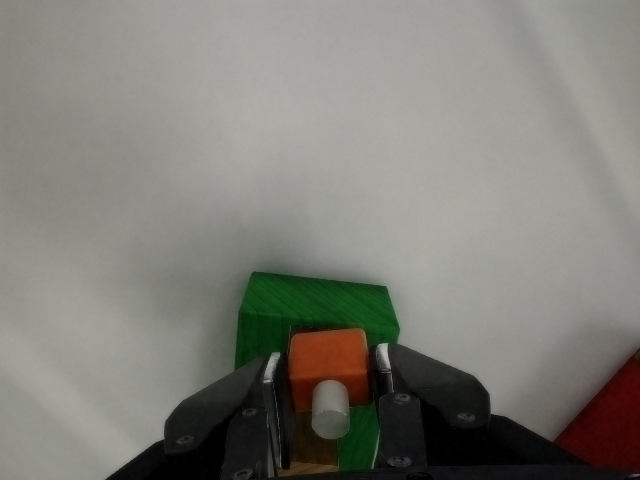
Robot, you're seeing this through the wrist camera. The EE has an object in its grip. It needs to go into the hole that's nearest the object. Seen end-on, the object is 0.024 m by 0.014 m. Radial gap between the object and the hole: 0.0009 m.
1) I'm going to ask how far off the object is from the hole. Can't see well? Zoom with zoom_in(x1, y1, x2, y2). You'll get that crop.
zoom_in(220, 250, 450, 480)
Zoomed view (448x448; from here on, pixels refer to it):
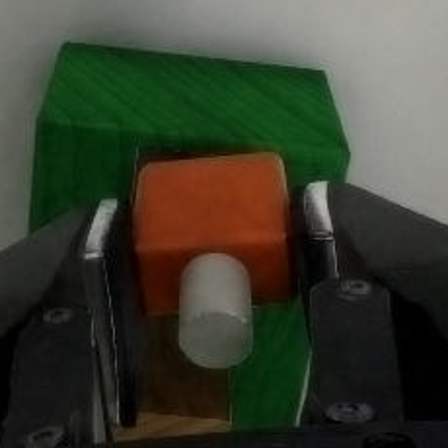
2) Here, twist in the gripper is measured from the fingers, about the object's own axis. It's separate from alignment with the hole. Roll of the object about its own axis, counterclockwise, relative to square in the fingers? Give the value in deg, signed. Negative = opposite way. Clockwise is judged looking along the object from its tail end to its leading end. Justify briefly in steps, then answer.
Across its leading end, its midline runs from (146,192) to (281,180)
Square in the fingers, that would run from (146,192) to (281,180)
So it's rolled about 0°
Final answer: 0
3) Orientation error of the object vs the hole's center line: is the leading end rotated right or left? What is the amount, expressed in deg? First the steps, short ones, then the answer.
Leading end at (213,186)
30 mm back along its center line: (215,309)
If it were straight, that would be at (218,306)
The difference has a component of 2.8 px left
At about 7.23 px/mm, that's 2.8 / 7.23 = 0.4 mm
Its tail end leans asin(0.4 / 30) = 1° that way, so its leading end points right
Final answer: Right, 1°
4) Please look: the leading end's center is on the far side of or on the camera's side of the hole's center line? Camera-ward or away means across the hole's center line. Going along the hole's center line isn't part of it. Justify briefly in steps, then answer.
Leading end at (213,186), hole at (203,194)
Gap along the axis ≈ 8.8 mm
Pushed straight in, it lands at (212,159)
Its miss has a component of 34.8 px towards the camera
Scale that way ≈ 4.82 px/mm
Offset = 34.8 / 4.82 = 7.2 mm
Final answer: Camera's side
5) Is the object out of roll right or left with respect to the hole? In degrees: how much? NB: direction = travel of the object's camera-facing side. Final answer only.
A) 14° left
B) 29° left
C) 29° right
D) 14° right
A
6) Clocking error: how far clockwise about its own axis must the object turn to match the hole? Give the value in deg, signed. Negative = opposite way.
14
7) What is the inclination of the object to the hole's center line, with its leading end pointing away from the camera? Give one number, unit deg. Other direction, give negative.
-1
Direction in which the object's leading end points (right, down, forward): [0.01, -0.35, 0.94]
